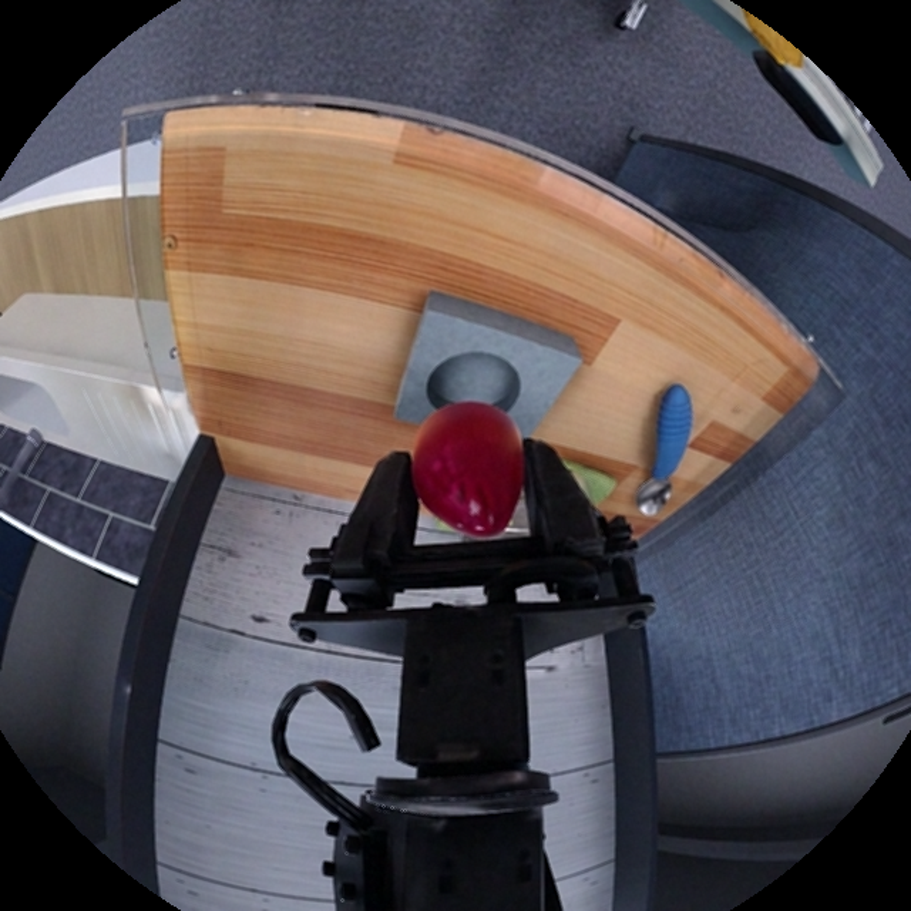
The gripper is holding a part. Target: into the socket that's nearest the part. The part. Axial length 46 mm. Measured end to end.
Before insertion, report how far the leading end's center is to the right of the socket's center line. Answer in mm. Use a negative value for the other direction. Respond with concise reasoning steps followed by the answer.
Leading end at (468,448), socket at (473,390)
Gap along the axis ≈ 34.2 mm
Pushed straight in, it lands at (466,391)
Its miss has a component of 7.0 px left
Scale that way ≈ 2.19 px/mm
Offset = 7.0 / 2.19 = 3.2 mm
So: -3.2

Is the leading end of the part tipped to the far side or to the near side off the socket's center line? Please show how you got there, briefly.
If it were straight, the part would be seen about 50° from end-on
It's seen about 33° from end-on
Its tail end leans 50 - 33 = 17° to the near side, so its leading end points to the far side
So: far side

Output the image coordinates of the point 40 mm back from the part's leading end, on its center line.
(468,520)

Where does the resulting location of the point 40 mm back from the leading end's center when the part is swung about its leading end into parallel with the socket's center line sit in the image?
(470,540)

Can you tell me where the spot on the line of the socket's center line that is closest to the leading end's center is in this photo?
(476,447)
